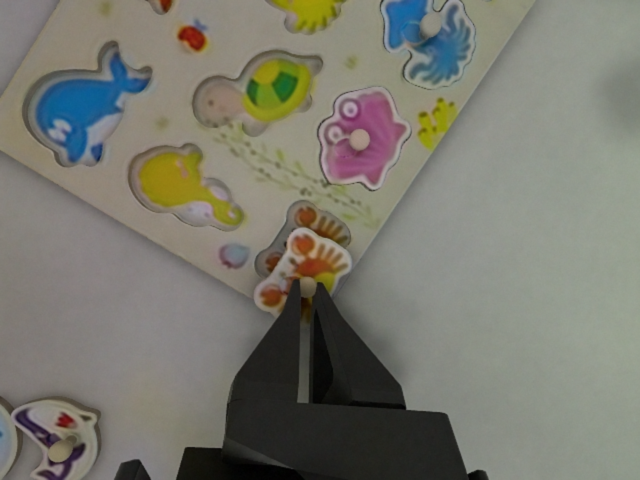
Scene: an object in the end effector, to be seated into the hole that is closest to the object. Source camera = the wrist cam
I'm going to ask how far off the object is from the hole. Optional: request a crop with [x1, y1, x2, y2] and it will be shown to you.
[140, 150, 410, 420]
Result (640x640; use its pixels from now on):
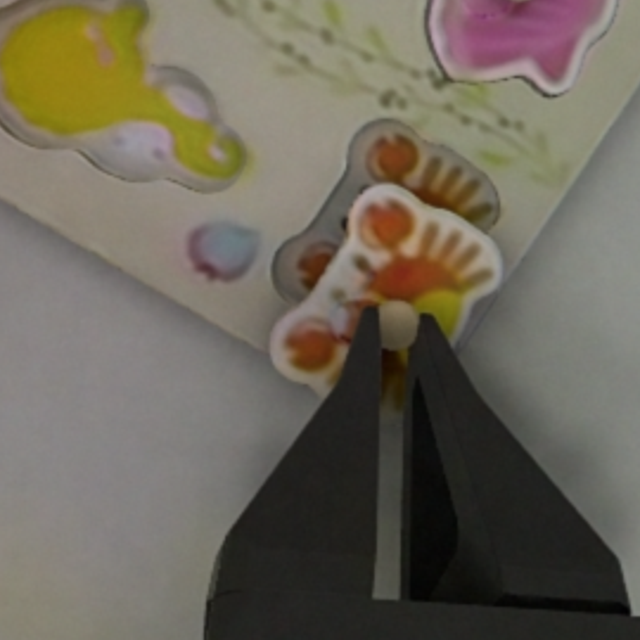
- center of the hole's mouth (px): [384, 239]
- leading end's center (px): [386, 304]
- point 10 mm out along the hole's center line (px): [385, 244]
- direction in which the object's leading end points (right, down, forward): [-0.16, -0.13, 0.98]
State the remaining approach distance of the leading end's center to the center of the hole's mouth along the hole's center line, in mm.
Can't tell exactly from nearly end-on: roughly 0 to 12 mm. A look from the side would help.
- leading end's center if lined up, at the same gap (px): [385, 243]
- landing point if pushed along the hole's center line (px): [385, 298]
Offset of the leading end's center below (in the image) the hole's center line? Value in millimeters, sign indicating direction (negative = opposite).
16
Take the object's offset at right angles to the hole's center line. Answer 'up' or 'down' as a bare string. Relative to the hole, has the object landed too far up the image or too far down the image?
down
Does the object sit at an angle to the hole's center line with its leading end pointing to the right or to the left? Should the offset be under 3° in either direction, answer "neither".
left
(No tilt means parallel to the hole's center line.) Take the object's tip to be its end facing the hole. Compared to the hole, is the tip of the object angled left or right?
Left.
